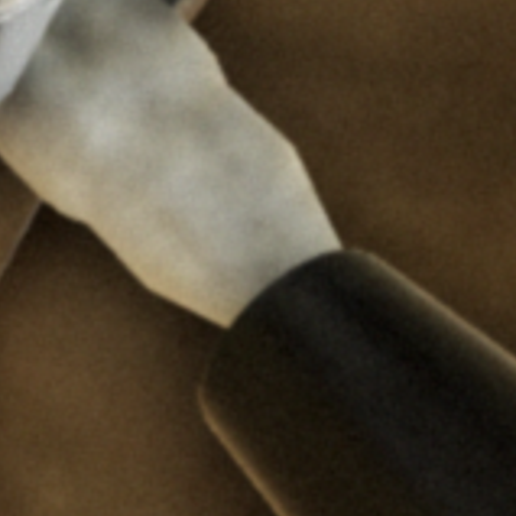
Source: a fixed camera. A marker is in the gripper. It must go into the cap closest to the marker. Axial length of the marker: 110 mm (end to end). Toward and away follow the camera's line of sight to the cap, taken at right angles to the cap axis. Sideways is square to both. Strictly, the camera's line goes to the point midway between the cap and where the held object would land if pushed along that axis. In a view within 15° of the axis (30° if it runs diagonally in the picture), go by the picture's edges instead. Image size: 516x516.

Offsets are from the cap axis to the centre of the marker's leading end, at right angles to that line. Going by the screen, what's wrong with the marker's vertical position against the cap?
It's high

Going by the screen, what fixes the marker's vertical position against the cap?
Bring it lower

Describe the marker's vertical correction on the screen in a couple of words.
Move it down

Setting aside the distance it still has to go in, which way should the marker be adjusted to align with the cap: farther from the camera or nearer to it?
Nearer

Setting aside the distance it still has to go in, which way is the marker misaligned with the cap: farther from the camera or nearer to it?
Farther
